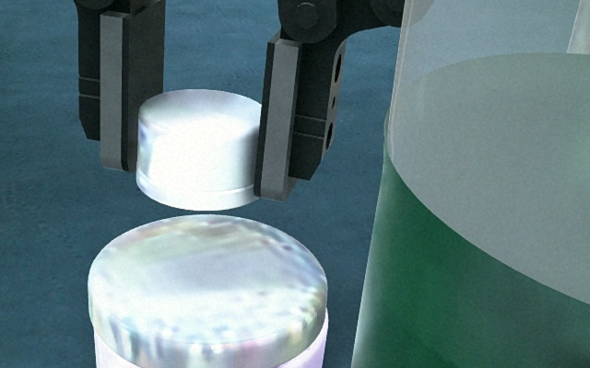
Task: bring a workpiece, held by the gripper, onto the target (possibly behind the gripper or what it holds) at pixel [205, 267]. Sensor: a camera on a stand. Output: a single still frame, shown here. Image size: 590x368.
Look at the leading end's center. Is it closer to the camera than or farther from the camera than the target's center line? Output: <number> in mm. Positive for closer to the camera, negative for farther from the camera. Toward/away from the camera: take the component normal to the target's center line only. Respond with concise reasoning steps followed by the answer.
Leading end at (201, 185), target at (205, 267)
Gap along the axis ≈ 25.5 mm
Pushed straight on, it lands at (198, 275)
Its miss has a component of 8.7 px closer to the camera
Scale that way ≈ 2.22 px/mm
Offset = 8.7 / 2.22 = 3.9 mm
Answer: 3.9
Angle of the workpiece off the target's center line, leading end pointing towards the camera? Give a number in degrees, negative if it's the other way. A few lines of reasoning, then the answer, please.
If it were straight, the workpiece would be seen about 62° from end-on
It's seen about 66° from end-on
Its tail end leans 66 - 62 = 4° farther from the camera, so its leading end points closer to the camera
Answer: 4
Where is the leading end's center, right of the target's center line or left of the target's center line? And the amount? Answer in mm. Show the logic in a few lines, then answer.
Leading end at (201, 185), target at (205, 267)
Gap along the axis ≈ 25.5 mm
Pushed straight on, it lands at (198, 275)
Its miss has a component of 6.5 px left
Scale that way ≈ 4.03 px/mm
Offset = 6.5 / 4.03 = 1.6 mm
Answer: 1.6 mm left
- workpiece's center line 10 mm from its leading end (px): (203, 145)
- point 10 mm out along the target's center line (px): (206, 233)
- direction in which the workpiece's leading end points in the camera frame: [-0.09, 0.91, 0.39]
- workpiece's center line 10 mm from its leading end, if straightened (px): (202, 147)
